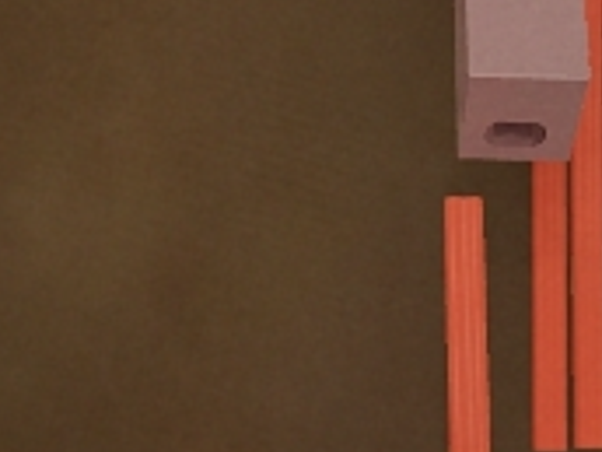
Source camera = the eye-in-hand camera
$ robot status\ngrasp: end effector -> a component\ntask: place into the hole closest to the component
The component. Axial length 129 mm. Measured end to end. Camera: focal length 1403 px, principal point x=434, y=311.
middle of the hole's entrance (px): x=515, y=134
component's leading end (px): x=463, y=199
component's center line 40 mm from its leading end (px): x=469, y=428
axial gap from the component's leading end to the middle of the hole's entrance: 9.8 mm
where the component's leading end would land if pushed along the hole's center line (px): x=462, y=153
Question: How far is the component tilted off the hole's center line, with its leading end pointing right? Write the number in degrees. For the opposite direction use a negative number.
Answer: 0.2
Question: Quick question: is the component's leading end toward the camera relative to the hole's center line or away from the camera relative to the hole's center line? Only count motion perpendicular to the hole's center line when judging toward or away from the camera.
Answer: away
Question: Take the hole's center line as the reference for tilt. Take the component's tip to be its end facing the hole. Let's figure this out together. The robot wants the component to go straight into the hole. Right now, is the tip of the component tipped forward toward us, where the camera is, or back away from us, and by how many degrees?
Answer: Forward toward us, 13.6 degrees.
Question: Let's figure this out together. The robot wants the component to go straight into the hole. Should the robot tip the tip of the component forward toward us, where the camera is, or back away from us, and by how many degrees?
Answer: Back away from us, 13.6 degrees.
